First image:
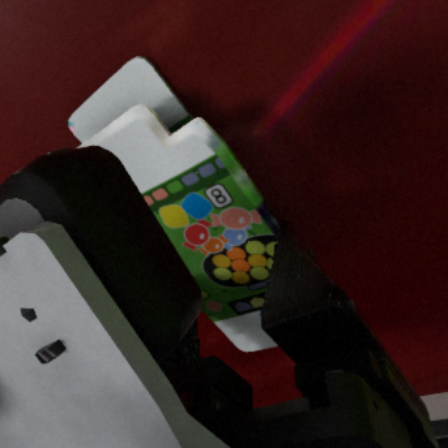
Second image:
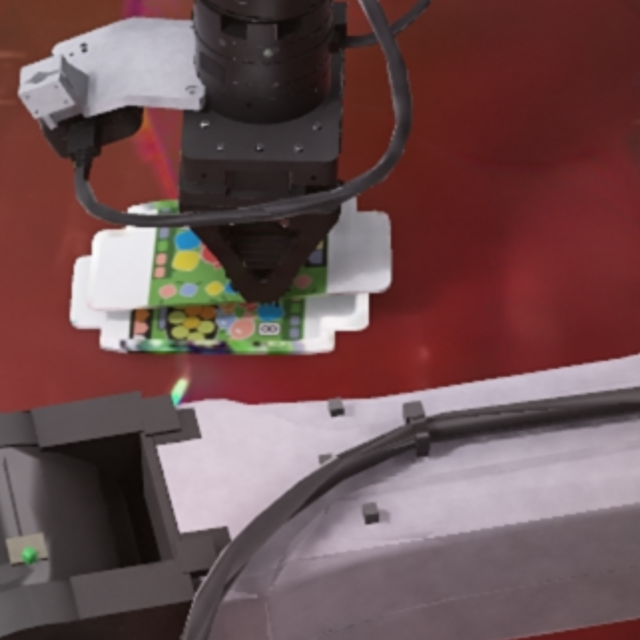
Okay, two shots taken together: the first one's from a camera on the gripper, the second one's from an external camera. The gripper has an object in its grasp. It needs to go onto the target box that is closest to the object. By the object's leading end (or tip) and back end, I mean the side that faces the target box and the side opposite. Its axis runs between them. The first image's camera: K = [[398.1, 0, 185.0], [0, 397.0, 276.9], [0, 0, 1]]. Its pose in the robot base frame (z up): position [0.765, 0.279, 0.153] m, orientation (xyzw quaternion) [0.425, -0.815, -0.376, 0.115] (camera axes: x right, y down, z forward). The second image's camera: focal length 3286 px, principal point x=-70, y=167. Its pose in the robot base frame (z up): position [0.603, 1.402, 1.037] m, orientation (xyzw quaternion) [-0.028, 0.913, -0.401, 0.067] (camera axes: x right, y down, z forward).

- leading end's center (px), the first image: x=217, y=248
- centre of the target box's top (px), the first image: x=189, y=216
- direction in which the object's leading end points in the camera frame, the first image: [0.27, -0.69, 0.68]
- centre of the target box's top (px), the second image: x=219, y=301
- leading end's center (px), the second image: x=238, y=250
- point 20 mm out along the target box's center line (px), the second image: x=217, y=269
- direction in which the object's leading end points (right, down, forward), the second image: [0.20, 0.66, 0.72]
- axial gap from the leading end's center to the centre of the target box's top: 20.8 mm
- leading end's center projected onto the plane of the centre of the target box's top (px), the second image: x=240, y=283
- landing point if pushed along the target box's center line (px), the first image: x=221, y=218
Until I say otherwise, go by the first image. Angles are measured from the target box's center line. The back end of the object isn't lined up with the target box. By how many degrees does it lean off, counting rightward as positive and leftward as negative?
-8°
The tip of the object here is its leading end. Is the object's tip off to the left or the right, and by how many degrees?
The right, 8°
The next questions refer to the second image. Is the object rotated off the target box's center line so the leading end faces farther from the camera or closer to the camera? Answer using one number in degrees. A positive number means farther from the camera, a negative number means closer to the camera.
5
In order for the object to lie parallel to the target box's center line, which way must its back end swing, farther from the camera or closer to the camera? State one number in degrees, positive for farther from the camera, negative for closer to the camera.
5
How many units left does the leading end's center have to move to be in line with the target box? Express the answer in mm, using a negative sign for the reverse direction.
10.0
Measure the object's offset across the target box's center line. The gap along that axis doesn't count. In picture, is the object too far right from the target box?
Yes
